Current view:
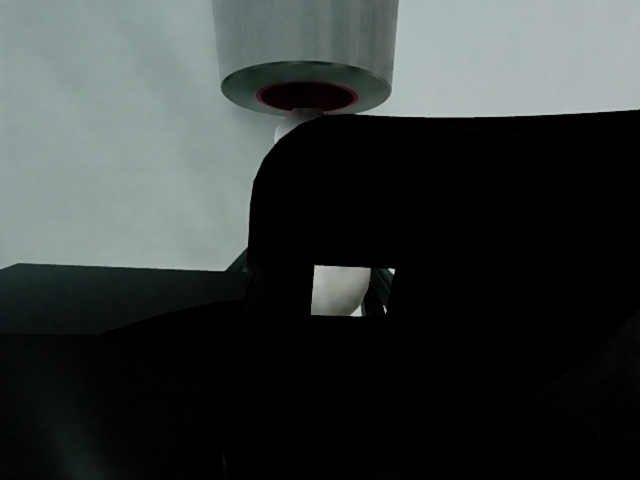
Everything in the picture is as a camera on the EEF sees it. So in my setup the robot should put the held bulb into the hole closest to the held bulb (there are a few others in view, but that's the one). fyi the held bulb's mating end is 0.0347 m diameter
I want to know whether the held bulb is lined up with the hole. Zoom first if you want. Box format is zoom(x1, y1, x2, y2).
zoom(220, 40, 390, 210)
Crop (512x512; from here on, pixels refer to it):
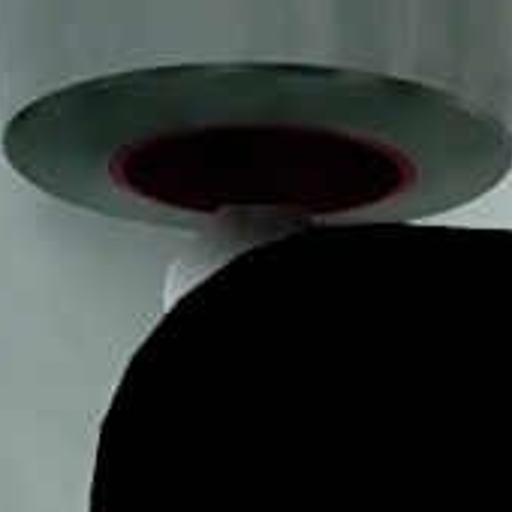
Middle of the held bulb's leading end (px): (261,204)
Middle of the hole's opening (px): (264,181)
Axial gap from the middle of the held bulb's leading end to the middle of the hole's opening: 3.6 mm
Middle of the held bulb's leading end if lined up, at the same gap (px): (264,212)
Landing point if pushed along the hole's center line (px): (261,171)

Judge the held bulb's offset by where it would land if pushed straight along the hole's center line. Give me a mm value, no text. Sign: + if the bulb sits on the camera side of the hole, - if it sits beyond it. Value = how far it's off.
3.8

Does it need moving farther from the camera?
Yes.

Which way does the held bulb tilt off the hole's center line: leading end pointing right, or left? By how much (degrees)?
0 deg

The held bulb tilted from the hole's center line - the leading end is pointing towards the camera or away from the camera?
Towards
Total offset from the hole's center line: 3.8 mm
